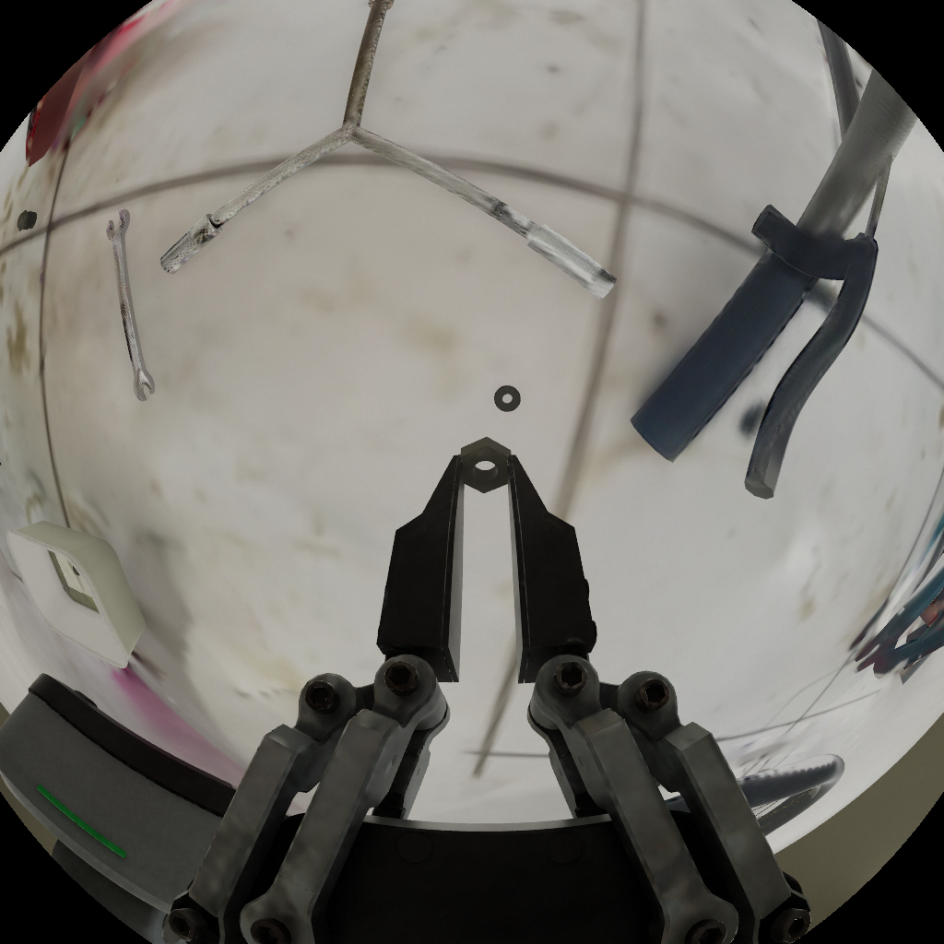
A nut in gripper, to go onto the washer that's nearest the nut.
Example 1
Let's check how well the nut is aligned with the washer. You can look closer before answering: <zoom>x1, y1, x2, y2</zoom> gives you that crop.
<zoom>410, 340, 560, 490</zoom>
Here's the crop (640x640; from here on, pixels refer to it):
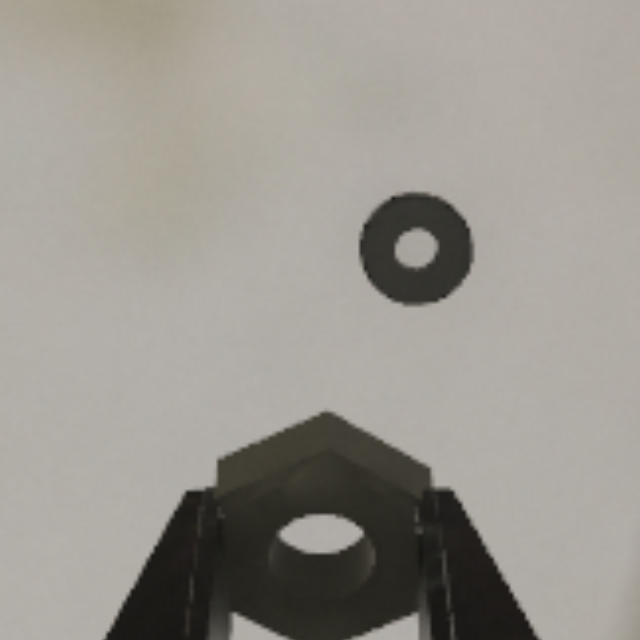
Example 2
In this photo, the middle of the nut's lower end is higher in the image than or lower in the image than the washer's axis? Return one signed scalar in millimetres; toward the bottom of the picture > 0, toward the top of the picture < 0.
3.5
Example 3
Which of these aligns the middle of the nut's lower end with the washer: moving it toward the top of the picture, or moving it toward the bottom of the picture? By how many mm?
up, 3.5 mm
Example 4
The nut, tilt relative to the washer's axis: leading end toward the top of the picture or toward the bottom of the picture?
up
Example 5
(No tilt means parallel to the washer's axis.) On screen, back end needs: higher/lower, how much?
Higher, 14°
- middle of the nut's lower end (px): (321, 507)
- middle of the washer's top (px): (416, 251)
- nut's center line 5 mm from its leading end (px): (321, 549)
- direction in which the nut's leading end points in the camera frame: [0.02, -0.57, 0.82]
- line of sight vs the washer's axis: 10°
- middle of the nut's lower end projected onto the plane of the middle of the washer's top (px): (315, 279)
